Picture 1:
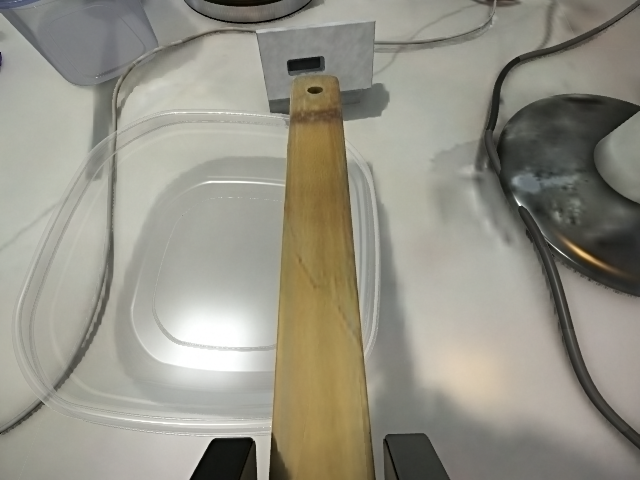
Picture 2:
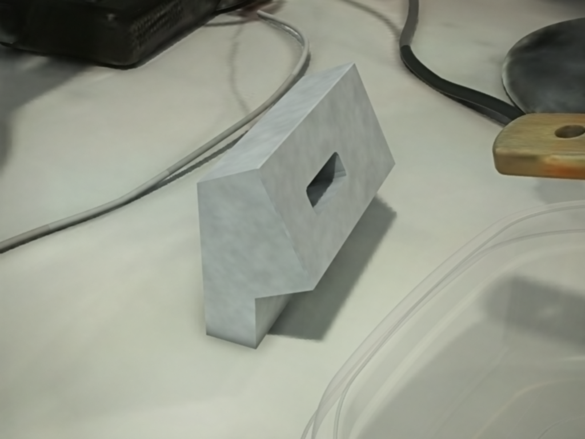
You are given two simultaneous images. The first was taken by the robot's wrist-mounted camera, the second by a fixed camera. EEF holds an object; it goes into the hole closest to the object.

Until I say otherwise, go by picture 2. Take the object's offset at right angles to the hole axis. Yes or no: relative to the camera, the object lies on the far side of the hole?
No

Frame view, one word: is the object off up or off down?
up

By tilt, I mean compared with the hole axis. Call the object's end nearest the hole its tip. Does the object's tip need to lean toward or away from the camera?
It needs to lean toward the camera.

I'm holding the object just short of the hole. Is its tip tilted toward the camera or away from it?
Away from the camera.

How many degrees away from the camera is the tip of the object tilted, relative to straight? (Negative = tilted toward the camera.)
5°

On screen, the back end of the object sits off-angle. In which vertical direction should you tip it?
Up

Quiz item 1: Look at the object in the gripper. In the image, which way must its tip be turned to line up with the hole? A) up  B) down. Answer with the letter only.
B
